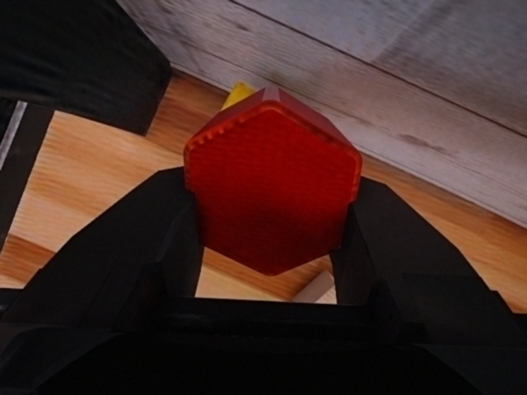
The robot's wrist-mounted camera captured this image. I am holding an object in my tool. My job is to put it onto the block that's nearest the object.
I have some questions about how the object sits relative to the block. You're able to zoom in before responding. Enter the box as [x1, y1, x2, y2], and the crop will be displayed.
[150, 30, 390, 270]
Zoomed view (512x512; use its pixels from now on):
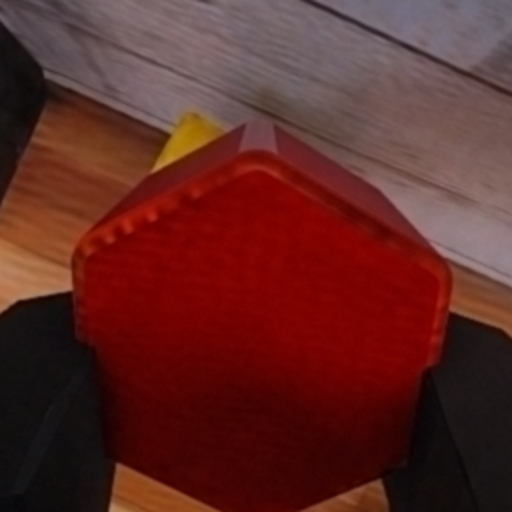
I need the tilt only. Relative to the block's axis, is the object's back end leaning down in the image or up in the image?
down
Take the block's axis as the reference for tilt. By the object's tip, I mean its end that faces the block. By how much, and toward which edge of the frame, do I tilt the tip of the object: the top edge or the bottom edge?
18° toward the bottom edge
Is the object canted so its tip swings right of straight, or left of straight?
Right
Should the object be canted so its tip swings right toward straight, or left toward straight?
Left
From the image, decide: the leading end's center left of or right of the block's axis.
right
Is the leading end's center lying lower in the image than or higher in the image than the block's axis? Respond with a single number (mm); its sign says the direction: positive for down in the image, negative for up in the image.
5.6
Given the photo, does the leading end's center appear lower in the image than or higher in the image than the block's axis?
lower
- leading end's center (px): [258, 258]
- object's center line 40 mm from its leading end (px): [256, 360]
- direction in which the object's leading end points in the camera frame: [0.03, -0.40, 0.92]
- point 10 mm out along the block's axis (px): [214, 221]
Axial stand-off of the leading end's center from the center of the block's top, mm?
Hard to tell from nearly end-on: probably 5 to 18 mm. A look from the side would settle it.
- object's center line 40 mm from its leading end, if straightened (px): [268, 238]
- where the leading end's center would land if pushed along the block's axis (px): [257, 261]
